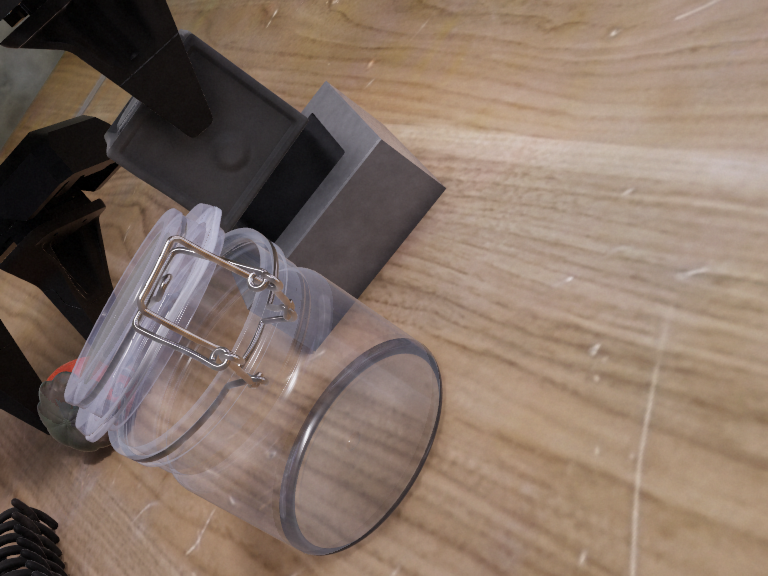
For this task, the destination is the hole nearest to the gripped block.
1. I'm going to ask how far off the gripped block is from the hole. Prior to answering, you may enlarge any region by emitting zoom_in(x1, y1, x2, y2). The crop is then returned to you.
zoom_in(170, 50, 430, 310)
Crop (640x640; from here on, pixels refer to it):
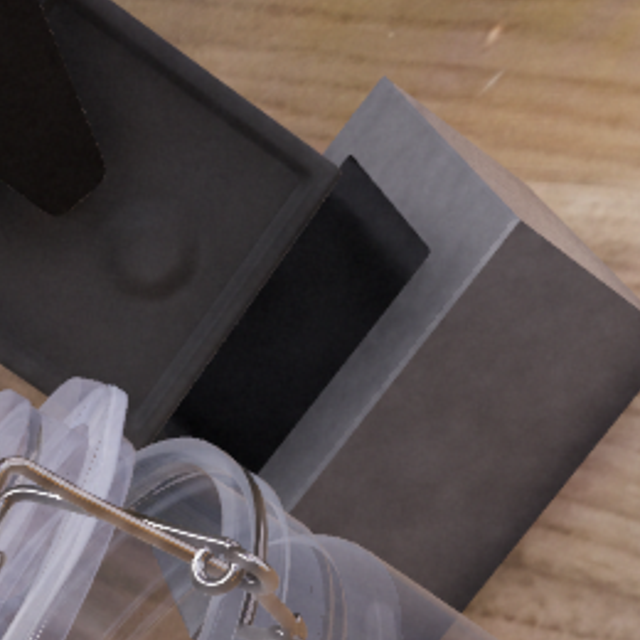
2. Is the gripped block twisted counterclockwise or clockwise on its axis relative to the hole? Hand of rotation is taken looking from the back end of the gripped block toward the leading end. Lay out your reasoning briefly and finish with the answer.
Across its leading end, its midline runs from (121, 427) to (316, 153)
Matched to the hole, that would run from (120, 423) to (318, 156)
So it's rolled about 6° counterclockwise
Answer: counterclockwise
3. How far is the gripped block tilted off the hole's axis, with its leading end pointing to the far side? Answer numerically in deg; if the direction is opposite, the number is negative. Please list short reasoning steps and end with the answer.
If it were straight, the gripped block would be seen about 70° from end-on
It's seen about 79° from end-on
Its back end leans 79 - 70 = 9° to the far side, so its leading end points to the near side
Answer: -9
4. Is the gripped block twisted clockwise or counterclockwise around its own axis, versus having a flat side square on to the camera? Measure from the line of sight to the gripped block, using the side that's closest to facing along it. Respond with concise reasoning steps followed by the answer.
Across its leading end, its midline runs from (121, 427) to (316, 153)
Square to the camera, that would run from (122, 429) to (315, 152)
So it's rolled about 2° clockwise
Answer: clockwise
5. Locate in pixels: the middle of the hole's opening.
(284, 334)
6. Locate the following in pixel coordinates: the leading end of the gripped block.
(218, 291)
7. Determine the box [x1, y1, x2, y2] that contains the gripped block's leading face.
[104, 136, 346, 461]
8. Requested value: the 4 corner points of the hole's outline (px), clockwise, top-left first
(350, 152), (432, 251), (213, 530), (153, 407)
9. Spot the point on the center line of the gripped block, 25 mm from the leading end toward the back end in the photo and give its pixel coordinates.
(92, 202)
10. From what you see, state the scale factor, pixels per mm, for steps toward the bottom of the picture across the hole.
6.1
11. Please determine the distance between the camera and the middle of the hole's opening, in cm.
50.2 cm
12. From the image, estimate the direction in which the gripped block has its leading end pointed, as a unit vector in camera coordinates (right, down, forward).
[0.78, 0.54, 0.33]
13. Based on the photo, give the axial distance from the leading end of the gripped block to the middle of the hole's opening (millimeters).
13.4 mm
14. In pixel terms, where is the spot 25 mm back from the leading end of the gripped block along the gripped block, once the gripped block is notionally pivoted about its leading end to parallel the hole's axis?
(96, 205)
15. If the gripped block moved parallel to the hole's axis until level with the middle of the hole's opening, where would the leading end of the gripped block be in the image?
(282, 335)
